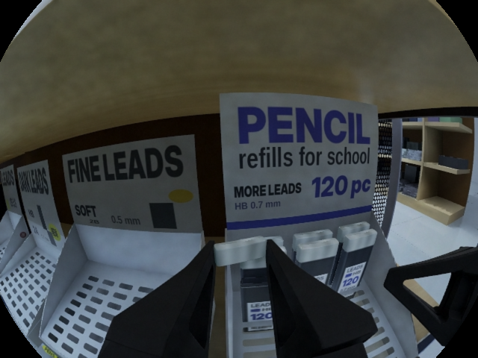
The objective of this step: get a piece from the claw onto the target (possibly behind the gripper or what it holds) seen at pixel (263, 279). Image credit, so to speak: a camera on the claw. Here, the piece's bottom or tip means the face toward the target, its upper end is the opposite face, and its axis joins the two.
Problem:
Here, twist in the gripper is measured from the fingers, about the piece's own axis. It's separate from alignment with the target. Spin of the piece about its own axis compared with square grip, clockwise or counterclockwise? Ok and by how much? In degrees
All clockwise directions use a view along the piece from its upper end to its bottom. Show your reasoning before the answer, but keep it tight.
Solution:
Across its bottom, its midline runs from [215, 263] to [264, 253]
Square in the fingers, that would run from [215, 259] to [266, 257]
So it's rolled about 20° counterclockwise
So: 20° counterclockwise
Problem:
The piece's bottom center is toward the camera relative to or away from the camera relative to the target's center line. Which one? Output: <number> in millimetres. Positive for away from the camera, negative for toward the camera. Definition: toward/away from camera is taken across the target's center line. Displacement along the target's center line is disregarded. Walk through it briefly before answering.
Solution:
Bottom at [240, 258], target at [263, 279]
Gap along the axis ≈ 19.4 mm
Pushed straight on, it lands at [241, 280]
Its miss has a component of 1.0 px toward the camera
Scale that way ≈ 0.99 px/mm
Offset = 1.0 / 0.99 = 1.0 mm
So: -1.0
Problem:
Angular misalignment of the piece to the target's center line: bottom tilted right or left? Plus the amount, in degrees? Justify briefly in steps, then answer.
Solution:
Bottom at [240, 258]
10 mm back along its center line: [240, 245]
If it were straight, that would be at [240, 245]
The difference has a component of 0.1 px right
At about 1.68 px/mm, that's 0.1 / 1.68 = 0.1 mm
Its upper end leans asin(0.1 / 10) = 1° that way, so its bottom points left
So: 1° left
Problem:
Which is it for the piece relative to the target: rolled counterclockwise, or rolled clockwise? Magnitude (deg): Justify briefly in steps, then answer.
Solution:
Across its bottom, its midline runs from [215, 263] to [264, 253]
Matched to the target, that would run from [215, 259] to [266, 257]
So it's rolled about 18° counterclockwise
So: 18° counterclockwise
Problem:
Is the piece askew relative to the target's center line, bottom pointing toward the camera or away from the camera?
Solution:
toward
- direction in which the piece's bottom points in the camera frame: [0.02, 0.99, 0.14]
